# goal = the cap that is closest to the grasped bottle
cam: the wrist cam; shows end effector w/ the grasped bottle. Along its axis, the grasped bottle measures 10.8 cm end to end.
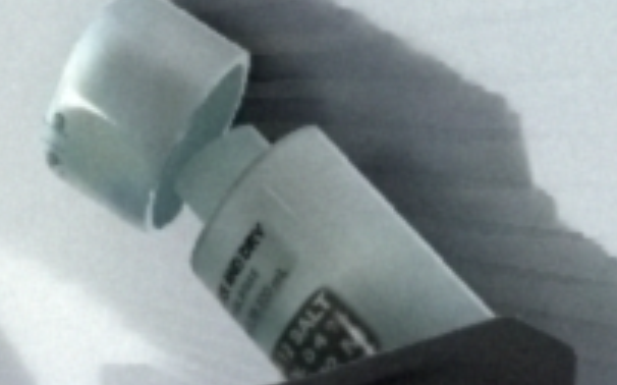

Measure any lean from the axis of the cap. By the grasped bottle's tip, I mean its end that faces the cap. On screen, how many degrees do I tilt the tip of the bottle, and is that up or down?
14°, down

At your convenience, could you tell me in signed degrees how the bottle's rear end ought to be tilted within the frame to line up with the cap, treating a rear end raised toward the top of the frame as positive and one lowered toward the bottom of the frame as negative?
+14°

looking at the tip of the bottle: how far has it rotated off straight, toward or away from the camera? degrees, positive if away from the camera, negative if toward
+13°
